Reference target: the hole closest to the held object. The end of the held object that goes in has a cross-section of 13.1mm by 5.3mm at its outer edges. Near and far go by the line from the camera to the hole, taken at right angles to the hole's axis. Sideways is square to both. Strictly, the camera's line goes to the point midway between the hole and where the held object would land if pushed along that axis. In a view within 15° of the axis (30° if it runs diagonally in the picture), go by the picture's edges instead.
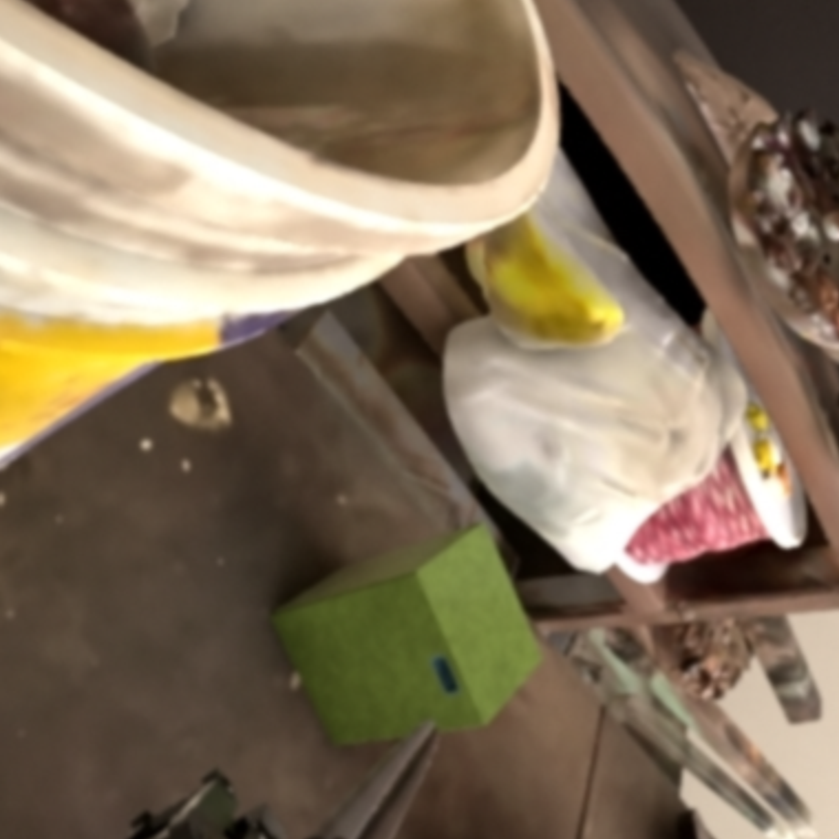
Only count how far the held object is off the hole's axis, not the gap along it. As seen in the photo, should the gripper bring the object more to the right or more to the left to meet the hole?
It should bring it more to the left.
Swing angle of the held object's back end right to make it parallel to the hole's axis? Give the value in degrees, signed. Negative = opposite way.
-5
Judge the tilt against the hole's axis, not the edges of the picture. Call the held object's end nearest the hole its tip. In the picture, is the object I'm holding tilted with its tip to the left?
Yes
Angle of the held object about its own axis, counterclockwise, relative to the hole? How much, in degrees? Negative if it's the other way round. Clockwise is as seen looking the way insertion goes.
+9
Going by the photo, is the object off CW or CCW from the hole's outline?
It's off 9° CCW.
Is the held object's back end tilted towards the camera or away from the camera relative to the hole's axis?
towards
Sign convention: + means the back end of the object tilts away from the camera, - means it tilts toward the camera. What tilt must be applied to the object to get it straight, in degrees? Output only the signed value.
+14
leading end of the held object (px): (433, 726)
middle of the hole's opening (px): (445, 675)
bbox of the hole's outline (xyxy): [430, 656, 460, 693]
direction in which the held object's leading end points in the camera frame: [0.32, -0.27, 0.91]
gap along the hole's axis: 27 mm
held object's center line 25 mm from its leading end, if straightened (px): (392, 768)
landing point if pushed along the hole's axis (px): (471, 687)
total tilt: 15 degrees
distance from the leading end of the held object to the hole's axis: 10 mm
